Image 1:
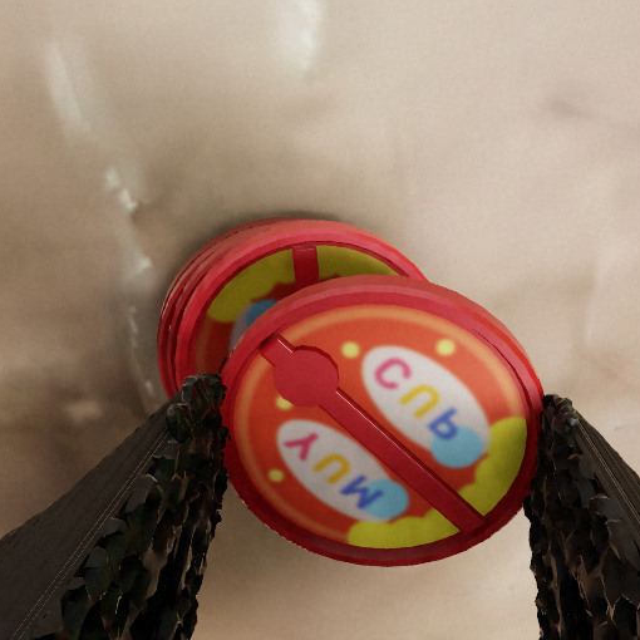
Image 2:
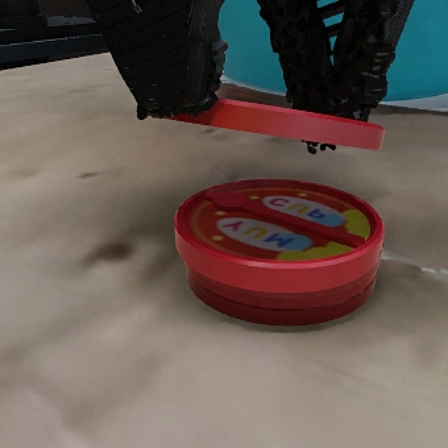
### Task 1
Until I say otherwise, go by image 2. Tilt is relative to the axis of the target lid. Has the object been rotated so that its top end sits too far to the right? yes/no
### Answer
yes
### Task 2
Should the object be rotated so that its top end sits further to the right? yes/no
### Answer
no
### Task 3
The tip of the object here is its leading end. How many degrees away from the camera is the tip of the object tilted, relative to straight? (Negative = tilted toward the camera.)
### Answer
-14°
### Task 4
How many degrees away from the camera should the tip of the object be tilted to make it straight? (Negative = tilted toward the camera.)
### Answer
14°
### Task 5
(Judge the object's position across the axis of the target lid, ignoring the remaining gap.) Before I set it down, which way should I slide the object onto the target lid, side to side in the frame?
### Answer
Right
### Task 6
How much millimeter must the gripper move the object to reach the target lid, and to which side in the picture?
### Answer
5 mm to the right
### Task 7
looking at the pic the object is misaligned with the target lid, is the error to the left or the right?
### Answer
to the left
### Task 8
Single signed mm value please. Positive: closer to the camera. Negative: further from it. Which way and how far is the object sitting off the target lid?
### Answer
4
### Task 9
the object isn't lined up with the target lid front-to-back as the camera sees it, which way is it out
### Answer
forward, toward the camera
